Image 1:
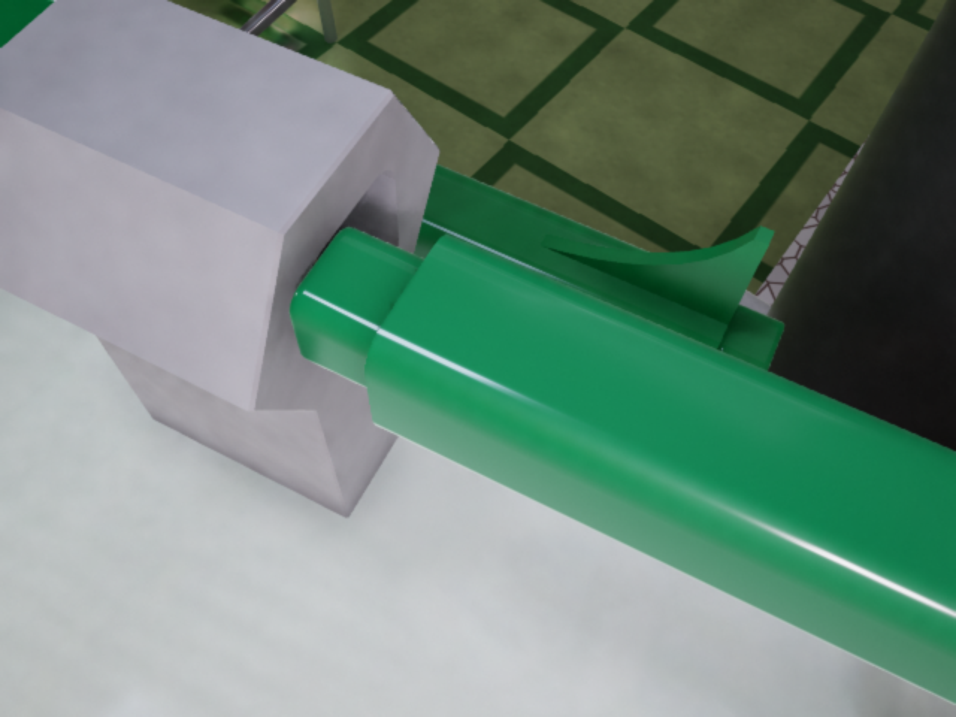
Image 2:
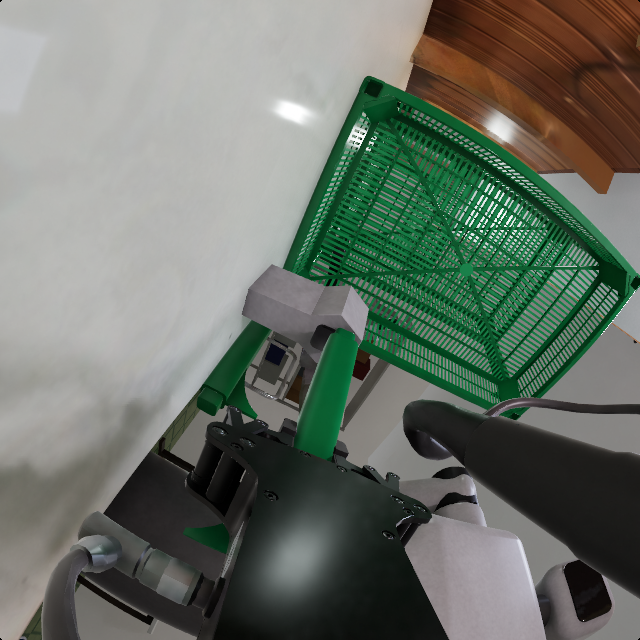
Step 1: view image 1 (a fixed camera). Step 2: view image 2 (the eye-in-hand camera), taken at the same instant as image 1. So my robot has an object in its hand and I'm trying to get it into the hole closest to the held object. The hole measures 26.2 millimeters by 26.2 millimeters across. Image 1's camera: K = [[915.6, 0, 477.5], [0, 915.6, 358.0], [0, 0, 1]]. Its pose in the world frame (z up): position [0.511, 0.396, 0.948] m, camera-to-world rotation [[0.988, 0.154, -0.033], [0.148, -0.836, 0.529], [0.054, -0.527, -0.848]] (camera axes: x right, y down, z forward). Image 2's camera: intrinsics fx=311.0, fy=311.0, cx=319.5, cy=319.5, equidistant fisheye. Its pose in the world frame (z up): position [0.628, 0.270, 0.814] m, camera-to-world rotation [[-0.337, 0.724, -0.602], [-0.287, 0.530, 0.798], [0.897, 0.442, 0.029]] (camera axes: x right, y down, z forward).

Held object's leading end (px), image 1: (323, 291)
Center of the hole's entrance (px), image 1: (355, 268)
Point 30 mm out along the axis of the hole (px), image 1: (530, 347)
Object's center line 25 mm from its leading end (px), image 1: (483, 364)
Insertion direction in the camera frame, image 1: [-0.89, -0.41, 0.20]
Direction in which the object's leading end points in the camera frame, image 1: [-0.89, -0.41, 0.20]
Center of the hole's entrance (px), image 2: (327, 340)
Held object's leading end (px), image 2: (343, 337)
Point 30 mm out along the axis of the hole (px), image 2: (319, 363)
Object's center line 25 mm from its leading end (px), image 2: (337, 357)
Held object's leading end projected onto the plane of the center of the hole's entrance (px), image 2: (344, 335)
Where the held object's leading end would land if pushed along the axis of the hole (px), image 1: (309, 285)
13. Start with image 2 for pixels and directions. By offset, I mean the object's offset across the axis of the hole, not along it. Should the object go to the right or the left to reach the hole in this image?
The left
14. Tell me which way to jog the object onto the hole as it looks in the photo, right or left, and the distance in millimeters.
Left, 11.1 millimeters
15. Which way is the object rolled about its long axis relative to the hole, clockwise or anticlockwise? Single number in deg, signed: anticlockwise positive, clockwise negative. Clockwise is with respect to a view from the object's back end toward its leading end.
+1
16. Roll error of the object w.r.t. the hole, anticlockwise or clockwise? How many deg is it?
Anticlockwise, 1°
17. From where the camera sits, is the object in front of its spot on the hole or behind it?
in front
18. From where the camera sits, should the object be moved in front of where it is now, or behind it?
behind
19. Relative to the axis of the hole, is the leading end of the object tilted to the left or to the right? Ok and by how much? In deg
0°
